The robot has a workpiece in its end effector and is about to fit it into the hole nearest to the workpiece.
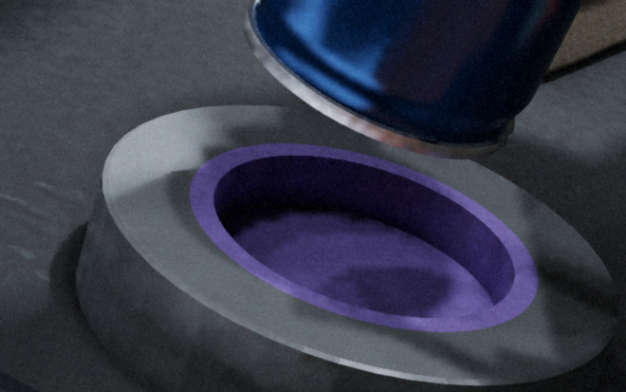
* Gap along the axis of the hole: 33.4 mm
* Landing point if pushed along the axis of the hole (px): (326, 237)

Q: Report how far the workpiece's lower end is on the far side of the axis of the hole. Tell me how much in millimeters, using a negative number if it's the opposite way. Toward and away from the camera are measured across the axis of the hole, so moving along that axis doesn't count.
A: -6.5

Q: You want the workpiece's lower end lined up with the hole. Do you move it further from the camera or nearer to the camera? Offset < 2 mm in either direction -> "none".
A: Further
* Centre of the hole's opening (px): (365, 233)

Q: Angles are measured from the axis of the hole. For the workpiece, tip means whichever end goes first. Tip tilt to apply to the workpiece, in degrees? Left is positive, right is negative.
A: -8°

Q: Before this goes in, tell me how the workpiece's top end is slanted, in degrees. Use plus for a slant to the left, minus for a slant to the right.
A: -8°
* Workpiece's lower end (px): (376, 75)
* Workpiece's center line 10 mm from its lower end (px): (399, 28)
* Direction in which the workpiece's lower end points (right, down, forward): [-0.42, 0.79, 0.44]
